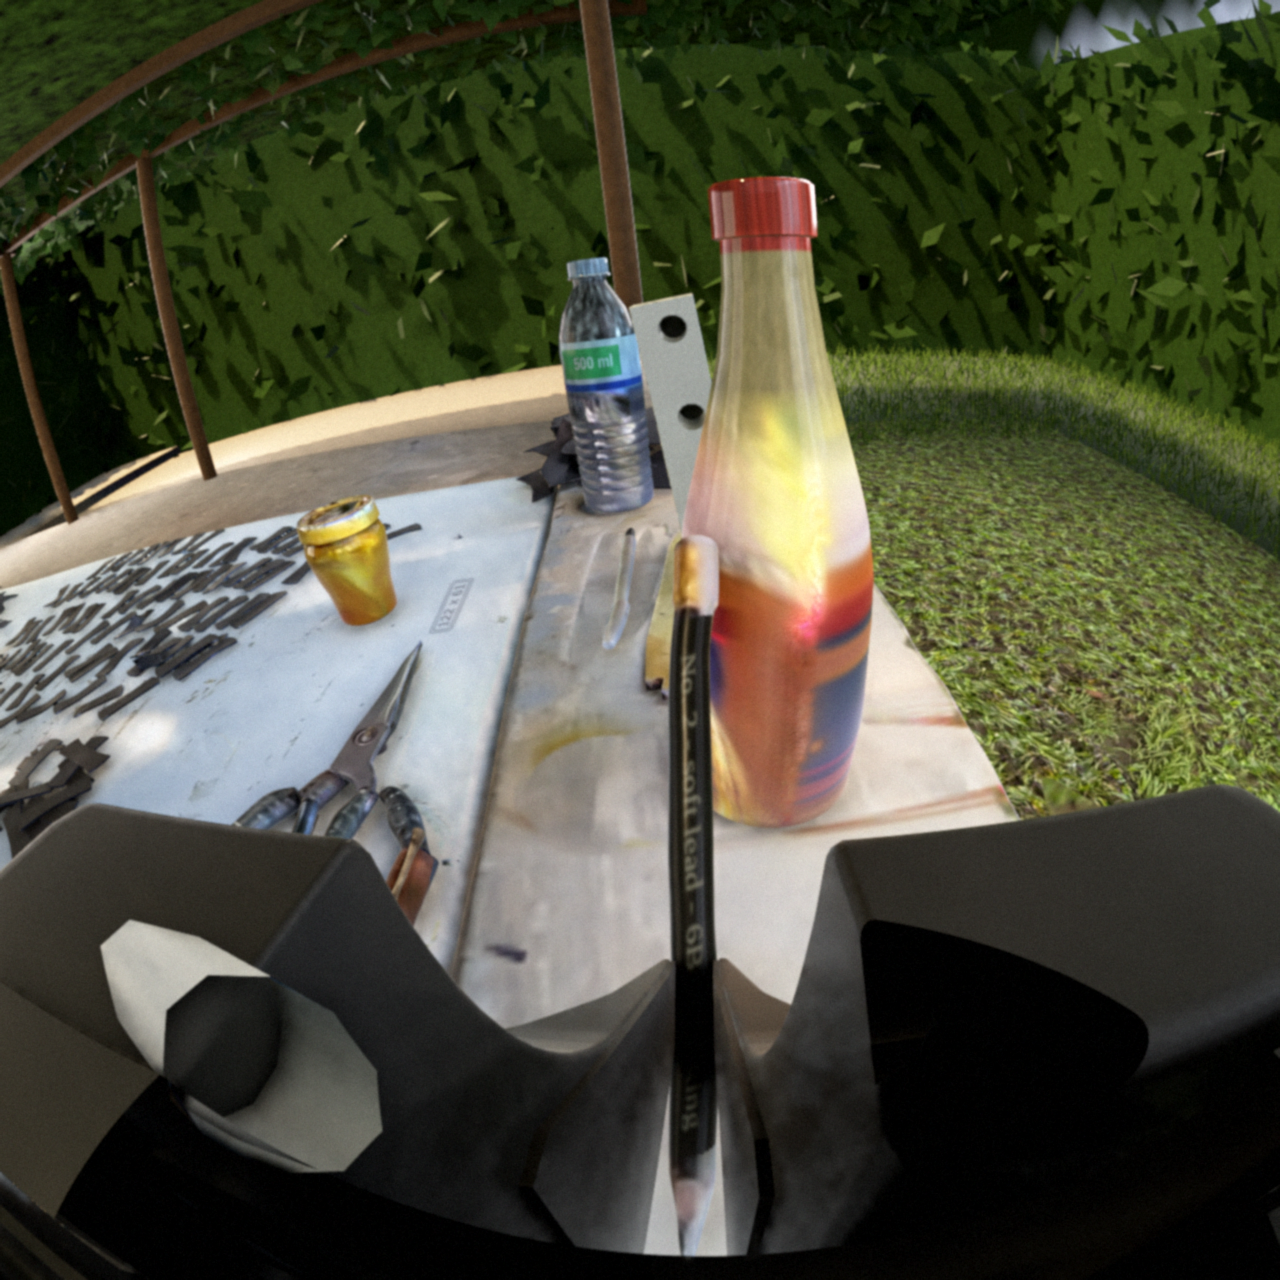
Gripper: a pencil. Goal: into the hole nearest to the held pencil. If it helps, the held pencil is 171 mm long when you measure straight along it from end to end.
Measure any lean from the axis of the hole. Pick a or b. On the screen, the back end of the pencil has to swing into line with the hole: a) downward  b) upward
b
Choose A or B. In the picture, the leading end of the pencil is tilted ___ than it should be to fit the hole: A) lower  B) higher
B
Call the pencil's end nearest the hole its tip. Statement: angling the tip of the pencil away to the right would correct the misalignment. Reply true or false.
true
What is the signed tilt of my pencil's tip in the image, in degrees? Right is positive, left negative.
-1.7°
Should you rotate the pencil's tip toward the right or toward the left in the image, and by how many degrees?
Toward the right, 1.7°
